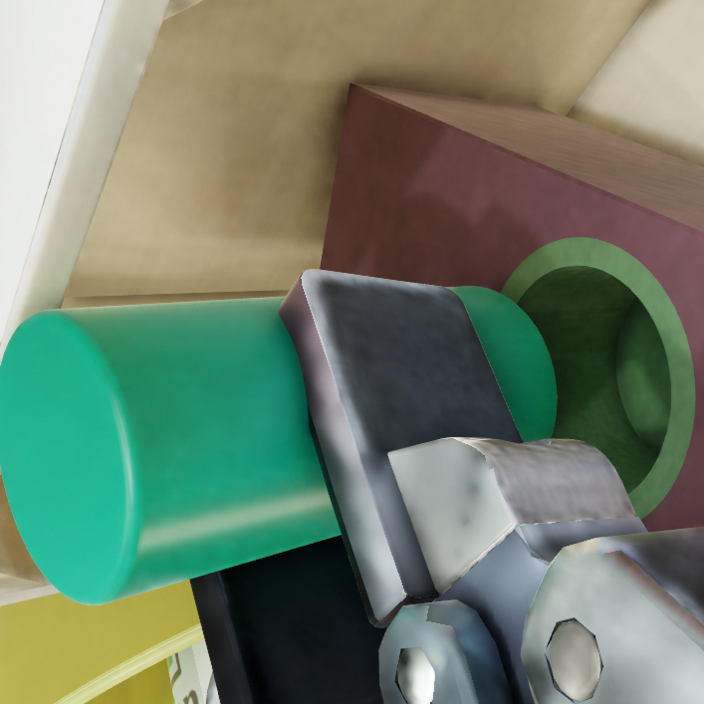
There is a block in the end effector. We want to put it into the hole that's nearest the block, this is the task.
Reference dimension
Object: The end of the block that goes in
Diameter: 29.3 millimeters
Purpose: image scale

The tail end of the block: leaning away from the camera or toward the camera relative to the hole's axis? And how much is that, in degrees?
Toward, 6°
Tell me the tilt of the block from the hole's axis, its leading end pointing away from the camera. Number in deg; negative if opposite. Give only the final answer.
6
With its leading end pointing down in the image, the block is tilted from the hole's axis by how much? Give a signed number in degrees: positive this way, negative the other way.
-3
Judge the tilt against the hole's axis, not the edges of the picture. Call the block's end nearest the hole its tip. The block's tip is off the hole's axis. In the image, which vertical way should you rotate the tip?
Down
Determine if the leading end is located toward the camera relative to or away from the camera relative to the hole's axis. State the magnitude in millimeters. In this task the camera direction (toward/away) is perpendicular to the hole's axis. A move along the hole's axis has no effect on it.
Away, 9.4 mm
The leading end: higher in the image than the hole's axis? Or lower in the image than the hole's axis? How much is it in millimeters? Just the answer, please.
Higher, 1.7 mm
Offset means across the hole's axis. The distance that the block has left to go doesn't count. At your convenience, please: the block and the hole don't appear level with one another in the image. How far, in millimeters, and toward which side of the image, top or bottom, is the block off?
Toward the top, 1.7 mm
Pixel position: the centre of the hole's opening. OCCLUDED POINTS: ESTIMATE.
[577, 386]
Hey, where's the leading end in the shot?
[481, 386]
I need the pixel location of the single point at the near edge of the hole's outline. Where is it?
[671, 374]
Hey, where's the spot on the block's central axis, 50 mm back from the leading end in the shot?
[156, 451]
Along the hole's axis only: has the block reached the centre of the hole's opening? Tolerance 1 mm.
No
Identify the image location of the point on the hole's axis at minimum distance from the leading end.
[527, 392]
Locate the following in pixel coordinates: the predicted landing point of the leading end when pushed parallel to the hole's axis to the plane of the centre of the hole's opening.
[530, 380]
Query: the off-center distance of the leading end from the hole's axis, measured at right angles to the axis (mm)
9.5 mm
